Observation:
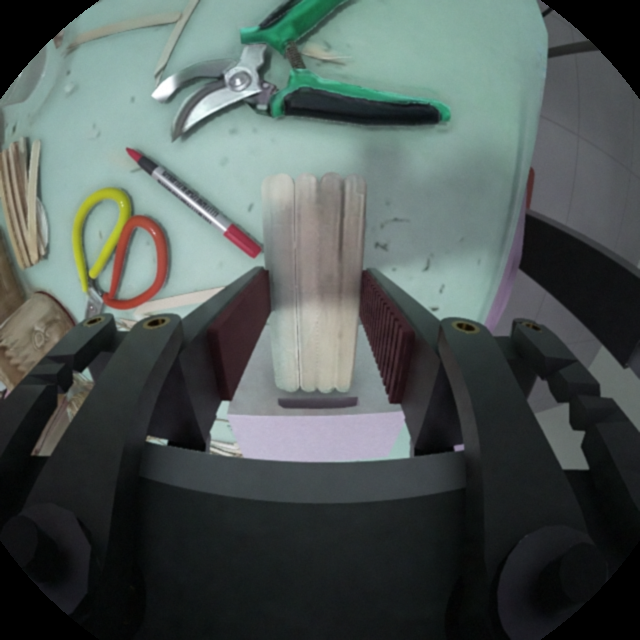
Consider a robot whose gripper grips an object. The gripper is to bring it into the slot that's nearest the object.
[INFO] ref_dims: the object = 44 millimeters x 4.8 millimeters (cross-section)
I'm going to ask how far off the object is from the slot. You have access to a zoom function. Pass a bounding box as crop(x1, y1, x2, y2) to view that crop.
crop(180, 160, 500, 480)
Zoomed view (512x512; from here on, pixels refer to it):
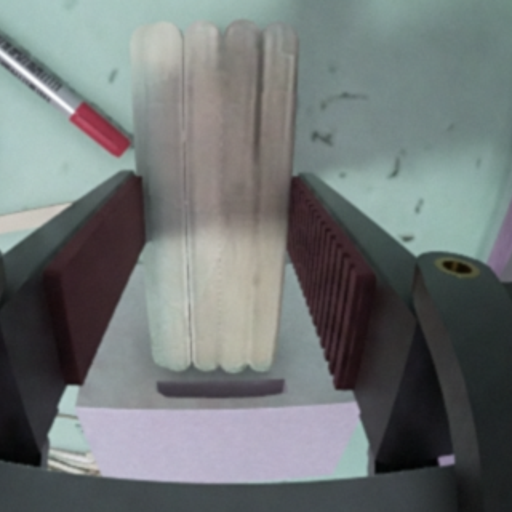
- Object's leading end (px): [214, 368]
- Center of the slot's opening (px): [221, 389]
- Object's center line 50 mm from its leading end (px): [214, 243]
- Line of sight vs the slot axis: 38°
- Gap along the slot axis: 3.2 mm
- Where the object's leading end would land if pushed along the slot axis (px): [214, 373]

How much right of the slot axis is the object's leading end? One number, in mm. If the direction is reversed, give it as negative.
-2.9

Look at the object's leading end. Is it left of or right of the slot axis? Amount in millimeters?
Left, 2.9 mm

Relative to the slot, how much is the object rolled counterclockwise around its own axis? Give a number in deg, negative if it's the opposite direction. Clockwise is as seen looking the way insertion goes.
-3

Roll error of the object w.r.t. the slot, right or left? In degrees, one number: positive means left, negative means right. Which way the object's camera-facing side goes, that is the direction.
3

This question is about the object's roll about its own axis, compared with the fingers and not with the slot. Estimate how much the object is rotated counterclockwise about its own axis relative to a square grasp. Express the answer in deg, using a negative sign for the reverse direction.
0

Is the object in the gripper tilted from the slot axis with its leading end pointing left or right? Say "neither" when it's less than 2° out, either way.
neither

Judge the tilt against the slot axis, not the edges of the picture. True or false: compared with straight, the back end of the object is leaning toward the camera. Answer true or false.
false

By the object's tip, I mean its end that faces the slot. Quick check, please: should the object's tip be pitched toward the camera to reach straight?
No

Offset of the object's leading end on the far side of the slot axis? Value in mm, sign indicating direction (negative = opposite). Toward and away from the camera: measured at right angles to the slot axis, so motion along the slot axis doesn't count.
7.1

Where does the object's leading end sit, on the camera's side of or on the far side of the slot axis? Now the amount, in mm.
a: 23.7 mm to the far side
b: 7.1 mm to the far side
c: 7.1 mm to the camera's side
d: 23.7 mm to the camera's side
b
